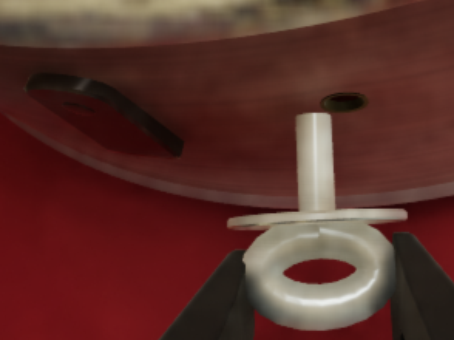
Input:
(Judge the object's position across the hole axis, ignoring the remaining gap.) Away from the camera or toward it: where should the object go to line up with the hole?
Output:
Away from it
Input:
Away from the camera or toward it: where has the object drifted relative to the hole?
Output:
Toward it
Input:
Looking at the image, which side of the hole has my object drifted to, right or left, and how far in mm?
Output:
Left, 5 mm
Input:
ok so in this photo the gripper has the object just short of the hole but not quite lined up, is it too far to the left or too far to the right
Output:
too far to the left
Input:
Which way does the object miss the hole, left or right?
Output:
left
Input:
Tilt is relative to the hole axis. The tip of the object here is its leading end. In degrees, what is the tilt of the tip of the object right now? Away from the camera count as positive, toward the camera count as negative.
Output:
-12°
